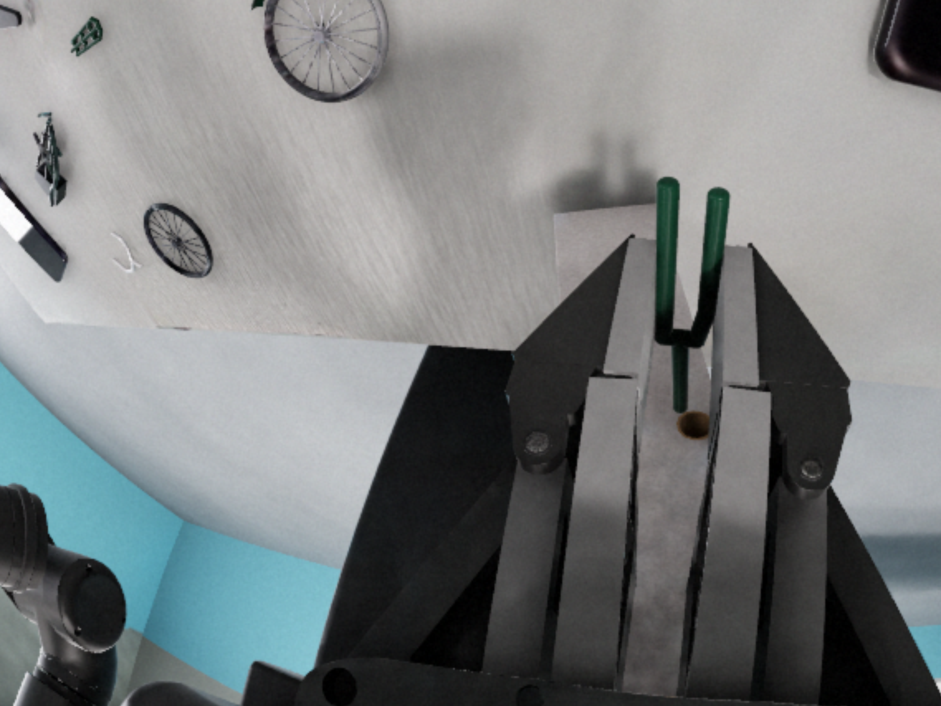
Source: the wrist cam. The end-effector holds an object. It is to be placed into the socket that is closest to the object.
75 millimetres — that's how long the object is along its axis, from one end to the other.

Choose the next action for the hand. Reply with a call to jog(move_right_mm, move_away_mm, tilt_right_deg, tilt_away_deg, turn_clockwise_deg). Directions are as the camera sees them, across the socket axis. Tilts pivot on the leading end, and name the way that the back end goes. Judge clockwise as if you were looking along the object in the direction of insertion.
jog(5.1, -2.4, 1, 0, 0)

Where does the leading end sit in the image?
(680, 408)

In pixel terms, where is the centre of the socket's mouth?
(695, 425)

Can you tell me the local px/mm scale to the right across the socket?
3.4

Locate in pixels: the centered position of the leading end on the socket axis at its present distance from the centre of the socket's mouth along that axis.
(696, 417)

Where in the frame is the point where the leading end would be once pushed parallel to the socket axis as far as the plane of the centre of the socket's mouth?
(679, 416)
